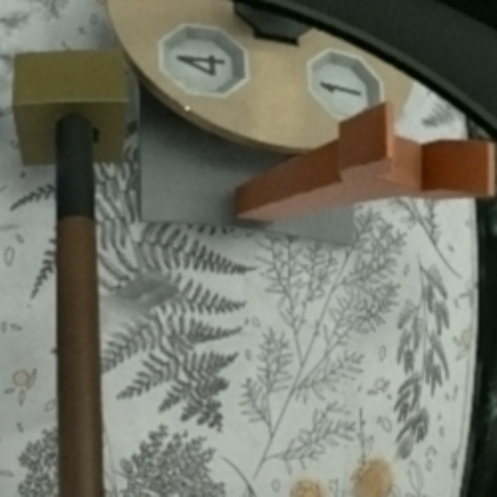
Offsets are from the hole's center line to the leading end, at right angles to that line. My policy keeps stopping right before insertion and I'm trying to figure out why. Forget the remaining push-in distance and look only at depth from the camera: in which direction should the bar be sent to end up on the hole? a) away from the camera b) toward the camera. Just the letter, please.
a
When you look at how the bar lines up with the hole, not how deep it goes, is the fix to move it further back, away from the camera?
Yes
